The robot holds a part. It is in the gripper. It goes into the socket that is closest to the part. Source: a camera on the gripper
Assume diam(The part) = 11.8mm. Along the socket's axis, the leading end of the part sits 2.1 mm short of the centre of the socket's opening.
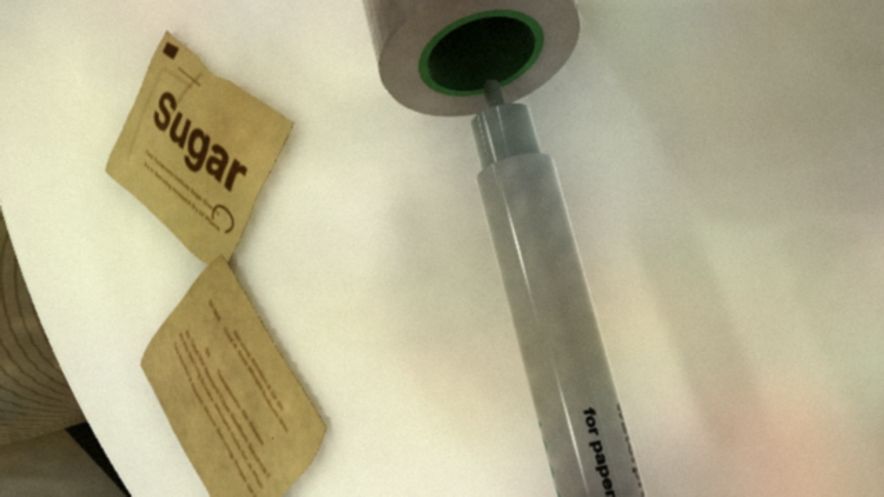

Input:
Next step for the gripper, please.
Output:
Tilt the part's back end 2° to the right and 6° toward the viewer, pivoting on its leading end. Move the part 4 mm toward the viewer. Then guide it straight in.
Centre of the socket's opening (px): (481, 56)
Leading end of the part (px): (489, 80)
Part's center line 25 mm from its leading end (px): (530, 231)
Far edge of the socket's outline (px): (490, 86)
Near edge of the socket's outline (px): (470, 21)
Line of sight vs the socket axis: 54°
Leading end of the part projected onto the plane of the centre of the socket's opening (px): (486, 69)
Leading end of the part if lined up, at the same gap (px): (484, 67)
